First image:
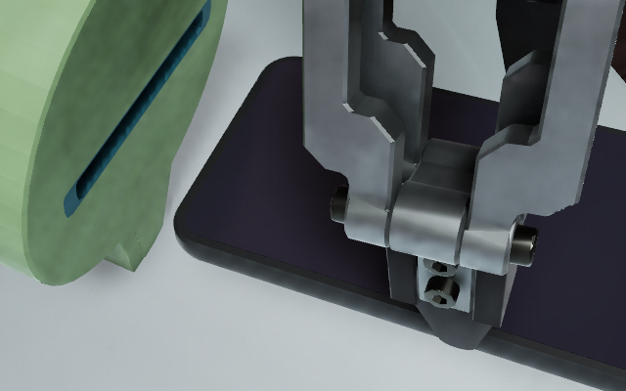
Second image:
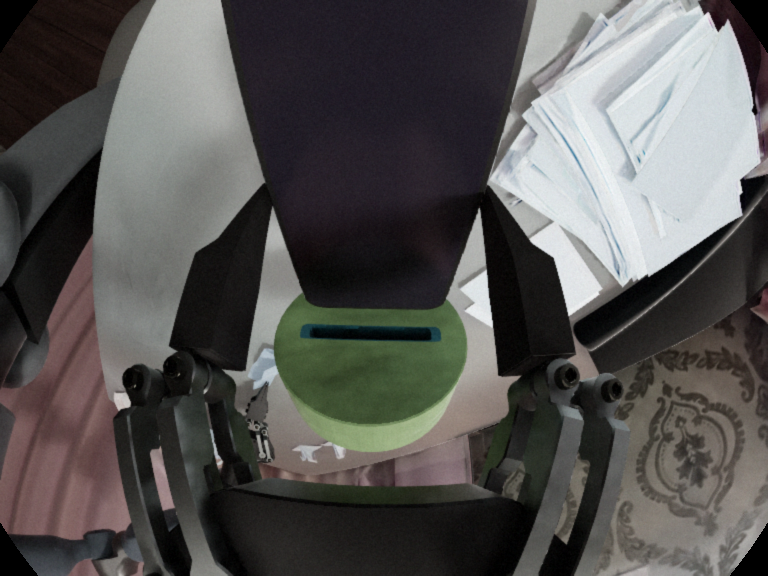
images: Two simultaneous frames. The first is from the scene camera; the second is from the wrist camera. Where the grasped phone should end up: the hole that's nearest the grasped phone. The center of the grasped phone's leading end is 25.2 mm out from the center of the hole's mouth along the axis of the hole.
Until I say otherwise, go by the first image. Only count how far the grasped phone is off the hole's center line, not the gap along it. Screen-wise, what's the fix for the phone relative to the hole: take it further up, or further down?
Take it further up on the screen.
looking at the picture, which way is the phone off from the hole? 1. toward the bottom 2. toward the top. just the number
1
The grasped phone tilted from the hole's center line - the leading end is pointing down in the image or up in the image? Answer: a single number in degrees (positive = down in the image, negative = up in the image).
7.6
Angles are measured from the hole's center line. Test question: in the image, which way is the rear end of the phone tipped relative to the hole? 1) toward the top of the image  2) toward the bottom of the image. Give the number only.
1
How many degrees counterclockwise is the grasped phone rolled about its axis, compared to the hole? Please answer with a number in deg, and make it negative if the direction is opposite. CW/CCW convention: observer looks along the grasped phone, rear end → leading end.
0.5
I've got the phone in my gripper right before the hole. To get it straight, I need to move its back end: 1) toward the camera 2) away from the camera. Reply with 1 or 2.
2
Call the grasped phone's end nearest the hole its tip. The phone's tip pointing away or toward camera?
away
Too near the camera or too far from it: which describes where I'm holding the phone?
Too near the camera.
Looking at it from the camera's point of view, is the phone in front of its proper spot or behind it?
front
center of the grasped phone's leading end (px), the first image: x=223, y=142
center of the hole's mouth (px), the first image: x=145, y=98
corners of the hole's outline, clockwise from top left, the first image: x=203, y=7, x=202, y=29, x=78, y=204, x=75, y=184
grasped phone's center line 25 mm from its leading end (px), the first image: x=308, y=165
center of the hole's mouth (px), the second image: x=370, y=333
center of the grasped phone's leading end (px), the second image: x=375, y=303
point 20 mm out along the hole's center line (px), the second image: x=369, y=309
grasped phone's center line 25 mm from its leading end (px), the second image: x=375, y=275
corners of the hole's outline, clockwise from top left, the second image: x=311, y=324, x=430, y=327, x=432, y=340, x=308, y=337
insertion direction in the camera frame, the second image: [-0.02, 0.72, 0.69]
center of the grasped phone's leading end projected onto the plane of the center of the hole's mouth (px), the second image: x=375, y=333
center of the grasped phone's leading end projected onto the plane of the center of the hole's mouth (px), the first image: x=140, y=106
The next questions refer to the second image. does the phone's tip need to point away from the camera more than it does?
no
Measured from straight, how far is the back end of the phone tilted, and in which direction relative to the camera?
14.1°, toward the camera
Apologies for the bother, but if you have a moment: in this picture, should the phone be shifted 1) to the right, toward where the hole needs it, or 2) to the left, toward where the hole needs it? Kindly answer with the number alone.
2
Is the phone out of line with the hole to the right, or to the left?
right
